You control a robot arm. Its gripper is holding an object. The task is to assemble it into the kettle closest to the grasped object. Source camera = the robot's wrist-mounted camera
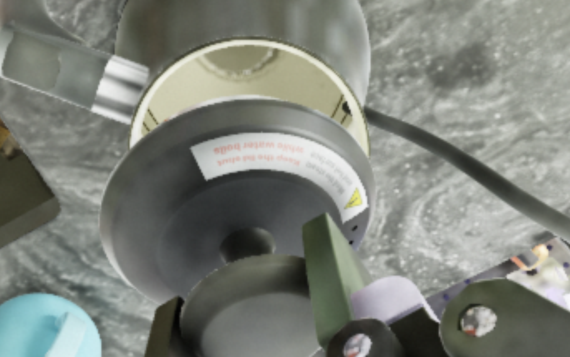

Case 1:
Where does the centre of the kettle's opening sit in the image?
[248, 156]
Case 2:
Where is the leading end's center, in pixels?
[234, 188]
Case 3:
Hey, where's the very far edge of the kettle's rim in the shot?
[252, 257]
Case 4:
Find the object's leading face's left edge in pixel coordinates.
[121, 202]
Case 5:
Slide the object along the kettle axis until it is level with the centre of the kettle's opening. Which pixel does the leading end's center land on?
[234, 168]
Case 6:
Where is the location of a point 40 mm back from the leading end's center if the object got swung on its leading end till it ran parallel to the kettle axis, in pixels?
[235, 271]
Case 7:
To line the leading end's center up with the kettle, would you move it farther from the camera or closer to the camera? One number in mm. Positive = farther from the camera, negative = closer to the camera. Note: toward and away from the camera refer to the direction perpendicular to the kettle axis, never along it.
-4.2
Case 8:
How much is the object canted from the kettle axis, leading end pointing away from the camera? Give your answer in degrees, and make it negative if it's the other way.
-16
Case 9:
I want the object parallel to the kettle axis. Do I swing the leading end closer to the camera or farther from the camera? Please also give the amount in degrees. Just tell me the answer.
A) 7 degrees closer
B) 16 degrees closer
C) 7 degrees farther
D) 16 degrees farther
D
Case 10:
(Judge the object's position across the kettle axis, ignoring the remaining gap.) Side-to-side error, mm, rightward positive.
-4.7 mm
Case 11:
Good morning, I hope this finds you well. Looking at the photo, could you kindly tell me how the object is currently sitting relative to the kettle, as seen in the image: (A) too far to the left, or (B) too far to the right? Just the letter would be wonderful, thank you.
A
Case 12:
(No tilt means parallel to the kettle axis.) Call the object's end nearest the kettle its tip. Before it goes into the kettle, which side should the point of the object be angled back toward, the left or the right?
It should be angled back toward the right.
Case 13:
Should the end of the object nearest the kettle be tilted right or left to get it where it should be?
right
